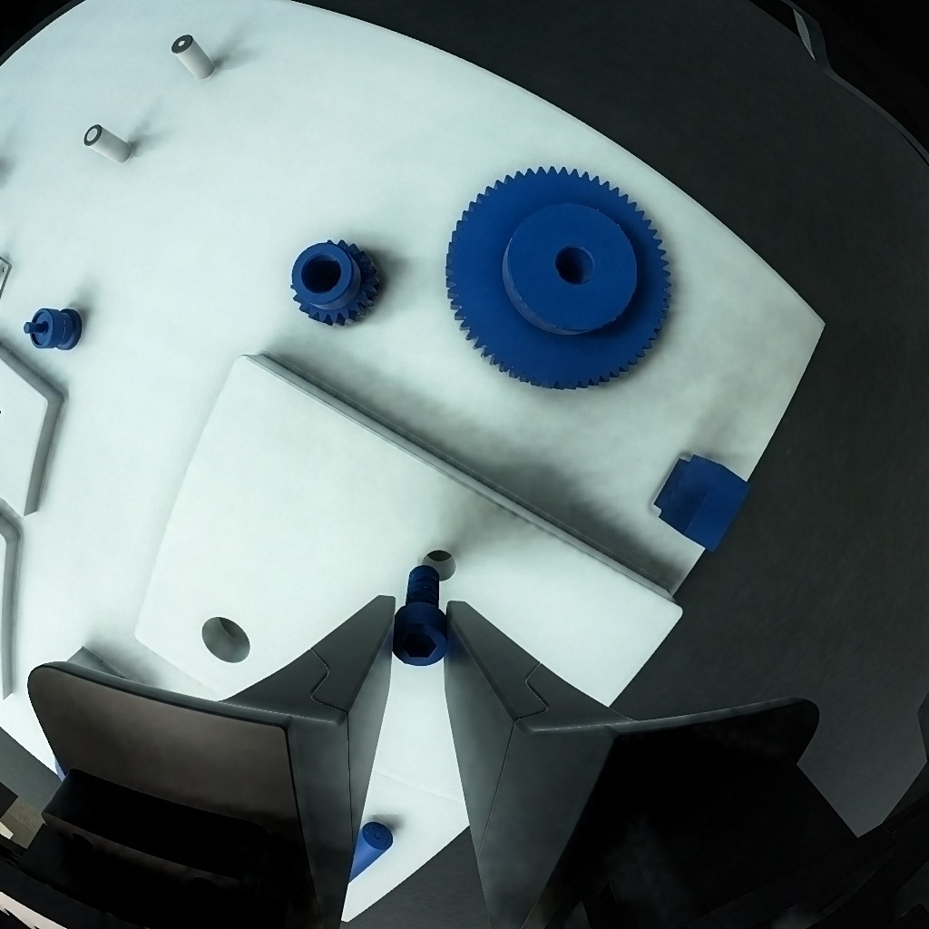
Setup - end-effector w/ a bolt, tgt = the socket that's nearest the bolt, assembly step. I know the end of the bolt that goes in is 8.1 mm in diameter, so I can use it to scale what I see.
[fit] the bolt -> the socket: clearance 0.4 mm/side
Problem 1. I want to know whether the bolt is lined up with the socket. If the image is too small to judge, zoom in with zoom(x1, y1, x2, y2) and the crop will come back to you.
zoom(340, 490, 490, 640)
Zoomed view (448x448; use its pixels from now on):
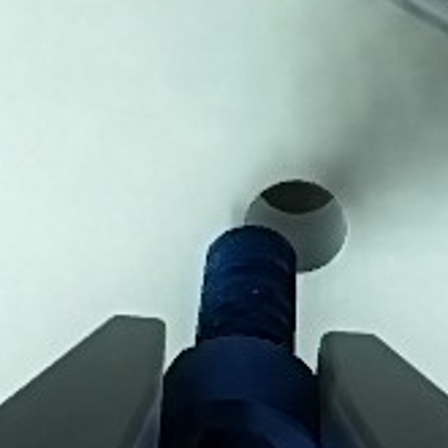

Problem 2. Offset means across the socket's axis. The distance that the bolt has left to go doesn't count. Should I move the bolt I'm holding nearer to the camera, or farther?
I should move it nearer.

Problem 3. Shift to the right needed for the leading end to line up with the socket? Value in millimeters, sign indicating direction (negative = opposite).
+3.8

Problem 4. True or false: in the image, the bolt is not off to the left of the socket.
False
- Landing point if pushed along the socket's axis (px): (252, 246)
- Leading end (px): (251, 260)
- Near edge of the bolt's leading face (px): (253, 220)
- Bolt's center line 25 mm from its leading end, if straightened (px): (238, 401)
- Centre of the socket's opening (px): (296, 227)

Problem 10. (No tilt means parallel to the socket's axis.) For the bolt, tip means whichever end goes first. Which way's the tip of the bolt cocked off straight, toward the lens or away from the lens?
Toward

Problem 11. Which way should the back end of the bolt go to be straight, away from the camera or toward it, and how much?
Toward the camera, 8 degrees.
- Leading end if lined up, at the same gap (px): (295, 240)
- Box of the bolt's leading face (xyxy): [206, 221, 297, 297]
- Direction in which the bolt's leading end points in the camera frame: [-0.03, -0.32, 0.95]
